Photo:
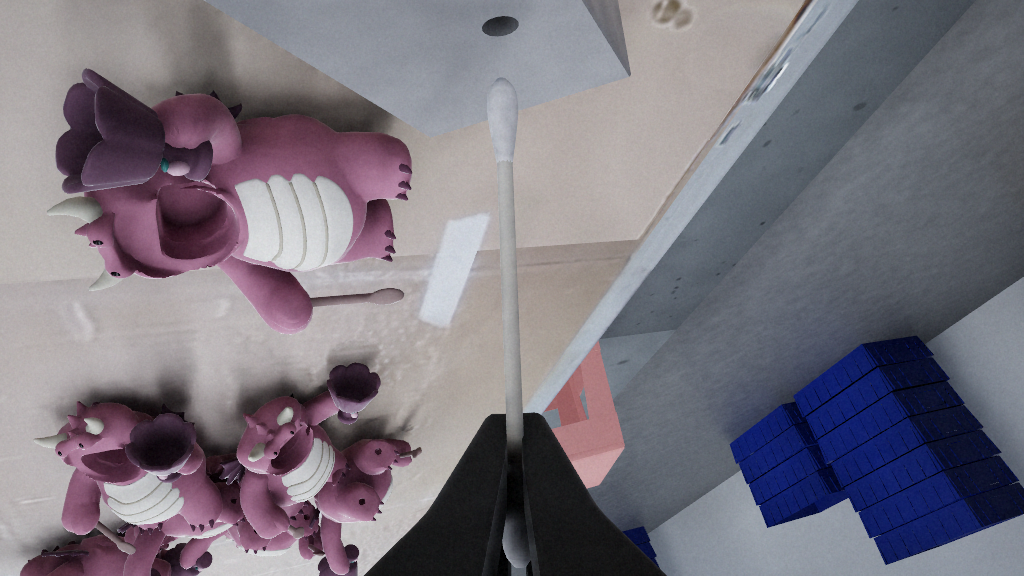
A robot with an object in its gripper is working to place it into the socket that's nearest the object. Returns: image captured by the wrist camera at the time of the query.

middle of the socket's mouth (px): (500, 26)
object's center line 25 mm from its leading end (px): (507, 233)
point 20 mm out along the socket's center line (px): (516, 139)
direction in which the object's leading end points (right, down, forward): [-0.04, -0.98, 0.18]
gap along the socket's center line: 11.6 mm
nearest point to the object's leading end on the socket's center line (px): (509, 91)
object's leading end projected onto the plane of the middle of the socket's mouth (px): (491, 11)

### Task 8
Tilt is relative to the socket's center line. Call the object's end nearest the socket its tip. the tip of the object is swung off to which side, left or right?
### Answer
right

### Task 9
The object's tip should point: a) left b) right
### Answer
a

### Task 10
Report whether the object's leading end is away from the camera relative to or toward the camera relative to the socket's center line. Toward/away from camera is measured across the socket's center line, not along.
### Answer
toward

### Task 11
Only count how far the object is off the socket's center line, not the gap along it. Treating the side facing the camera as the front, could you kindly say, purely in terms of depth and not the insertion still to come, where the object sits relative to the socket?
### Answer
In front of it
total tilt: 6°
